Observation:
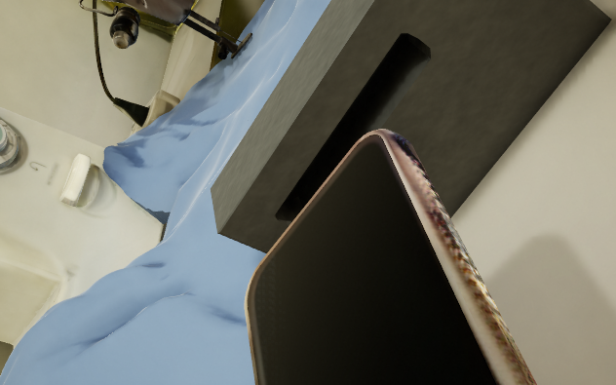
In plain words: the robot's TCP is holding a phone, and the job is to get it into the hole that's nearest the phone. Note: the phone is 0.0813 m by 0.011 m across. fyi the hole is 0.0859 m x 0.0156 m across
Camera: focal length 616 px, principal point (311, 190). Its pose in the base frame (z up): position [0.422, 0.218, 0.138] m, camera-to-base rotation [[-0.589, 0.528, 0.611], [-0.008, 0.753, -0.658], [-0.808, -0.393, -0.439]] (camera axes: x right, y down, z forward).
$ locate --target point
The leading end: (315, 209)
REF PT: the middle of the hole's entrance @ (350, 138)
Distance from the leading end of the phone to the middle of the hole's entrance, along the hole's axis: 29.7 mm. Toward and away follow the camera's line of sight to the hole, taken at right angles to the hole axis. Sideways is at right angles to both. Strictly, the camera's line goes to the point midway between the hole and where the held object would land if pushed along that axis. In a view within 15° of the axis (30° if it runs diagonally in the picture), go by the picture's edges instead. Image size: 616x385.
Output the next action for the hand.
Tilt the phone's back end 5.0° right and 4.4° towards the camera, pivoting on its leading end. Shift the phone 22.8 mm right. Then push it straight in.
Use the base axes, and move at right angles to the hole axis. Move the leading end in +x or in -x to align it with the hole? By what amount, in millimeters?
18.4 mm -x
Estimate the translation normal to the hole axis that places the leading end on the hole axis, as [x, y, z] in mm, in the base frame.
[-18.4, -7.7, -11.0]
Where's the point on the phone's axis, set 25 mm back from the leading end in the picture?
(330, 260)
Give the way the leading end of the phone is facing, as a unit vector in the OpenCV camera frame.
[-0.17, -0.59, 0.79]
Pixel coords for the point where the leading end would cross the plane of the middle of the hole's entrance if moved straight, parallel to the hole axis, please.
(297, 168)
